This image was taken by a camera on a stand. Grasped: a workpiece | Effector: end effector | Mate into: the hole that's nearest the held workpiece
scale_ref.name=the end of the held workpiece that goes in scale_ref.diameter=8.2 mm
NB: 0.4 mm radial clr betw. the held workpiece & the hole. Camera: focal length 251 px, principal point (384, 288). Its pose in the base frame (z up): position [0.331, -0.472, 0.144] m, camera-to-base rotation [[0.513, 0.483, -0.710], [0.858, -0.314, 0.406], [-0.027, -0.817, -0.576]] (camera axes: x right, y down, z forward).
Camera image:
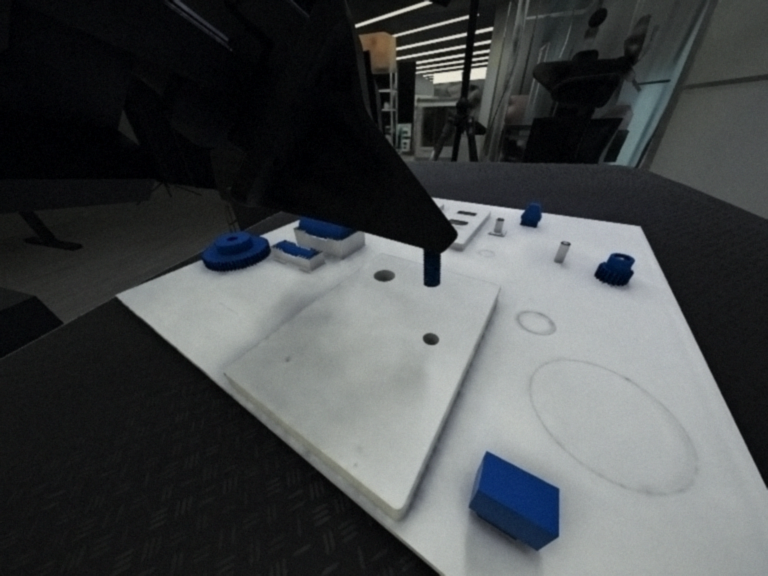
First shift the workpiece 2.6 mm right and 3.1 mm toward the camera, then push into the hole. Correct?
Not yet. Swing the workpiece's back end 5° right and 9° toward the camera, pivoting on its bottom. Then make that move, and push it straight in.
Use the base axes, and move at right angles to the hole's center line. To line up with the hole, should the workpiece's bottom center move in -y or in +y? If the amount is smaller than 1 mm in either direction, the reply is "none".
none
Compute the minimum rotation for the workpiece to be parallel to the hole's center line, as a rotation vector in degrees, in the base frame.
[2, 10, 0]
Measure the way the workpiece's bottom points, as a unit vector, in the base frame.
[0.17, -0.04, -0.98]
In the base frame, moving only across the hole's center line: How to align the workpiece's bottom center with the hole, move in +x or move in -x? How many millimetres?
+x, 4.0 mm
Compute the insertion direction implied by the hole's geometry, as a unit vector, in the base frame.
[0.00, 0.00, -1.00]
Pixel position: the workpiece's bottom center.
(431, 283)
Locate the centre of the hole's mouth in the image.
(431, 338)
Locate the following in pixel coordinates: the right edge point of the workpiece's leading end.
(440, 284)
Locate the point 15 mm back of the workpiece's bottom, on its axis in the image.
(432, 254)
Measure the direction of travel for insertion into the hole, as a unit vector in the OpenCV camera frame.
[0.03, 0.82, 0.58]
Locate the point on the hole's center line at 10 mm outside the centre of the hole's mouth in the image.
(432, 325)
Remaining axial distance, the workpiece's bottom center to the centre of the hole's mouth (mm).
35.3 mm
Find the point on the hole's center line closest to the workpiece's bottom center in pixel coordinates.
(436, 287)
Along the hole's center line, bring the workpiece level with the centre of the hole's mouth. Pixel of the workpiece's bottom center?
(426, 334)
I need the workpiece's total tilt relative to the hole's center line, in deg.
10°
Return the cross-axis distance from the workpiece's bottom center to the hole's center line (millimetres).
4.1 mm
